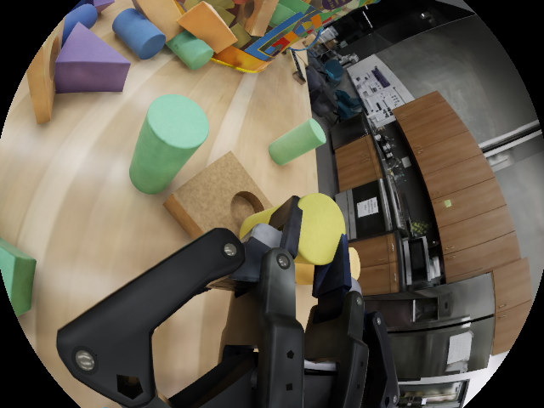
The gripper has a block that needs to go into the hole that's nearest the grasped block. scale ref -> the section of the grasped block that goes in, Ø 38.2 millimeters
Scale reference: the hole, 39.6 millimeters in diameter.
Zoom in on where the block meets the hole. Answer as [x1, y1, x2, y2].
[190, 130, 380, 320]
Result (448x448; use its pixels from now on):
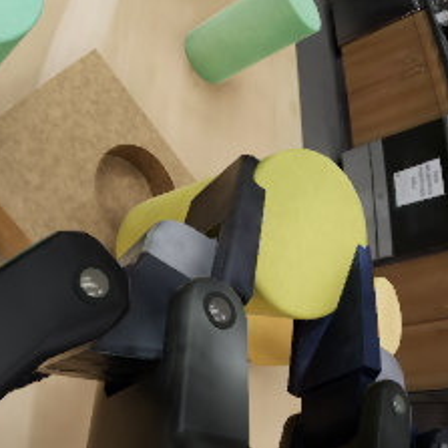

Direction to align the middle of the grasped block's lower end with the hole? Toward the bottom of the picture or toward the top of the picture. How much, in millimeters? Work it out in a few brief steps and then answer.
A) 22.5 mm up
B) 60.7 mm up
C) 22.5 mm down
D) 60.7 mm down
Leading end at (165,250), hole at (138,194)
Gap along the axis ≈ 8.2 mm
Pushed straight in, it lands at (150,254)
Its miss has a component of 61.1 px toward the bottom of the picture
Scale that way ≈ 2.72 px/mm
Offset = 61.1 / 2.72 = 22.5 mm
Final answer: A

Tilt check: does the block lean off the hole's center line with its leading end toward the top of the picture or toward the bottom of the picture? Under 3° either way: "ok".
ok

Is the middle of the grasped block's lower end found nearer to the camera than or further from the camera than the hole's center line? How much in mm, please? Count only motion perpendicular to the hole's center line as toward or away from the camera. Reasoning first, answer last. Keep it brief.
Leading end at (165,250), hole at (138,194)
Gap along the axis ≈ 8.2 mm
Pushed straight in, it lands at (150,254)
Its miss has a component of 7.7 px nearer to the camera
Scale that way ≈ 2.02 px/mm
Offset = 7.7 / 2.02 = 3.8 mm
Final answer: 3.8 mm nearer

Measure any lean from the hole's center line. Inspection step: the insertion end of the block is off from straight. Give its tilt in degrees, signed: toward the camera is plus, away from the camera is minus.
-18°

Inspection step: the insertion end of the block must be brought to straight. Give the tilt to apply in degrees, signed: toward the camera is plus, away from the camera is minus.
18°
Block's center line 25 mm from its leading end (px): (201,247)
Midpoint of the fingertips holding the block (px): (282,221)
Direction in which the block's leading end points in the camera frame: [-0.48, 0.19, 0.85]
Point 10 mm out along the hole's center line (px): (156,187)
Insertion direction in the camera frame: [-0.71, 0.29, 0.65]
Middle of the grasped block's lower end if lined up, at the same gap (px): (152,188)
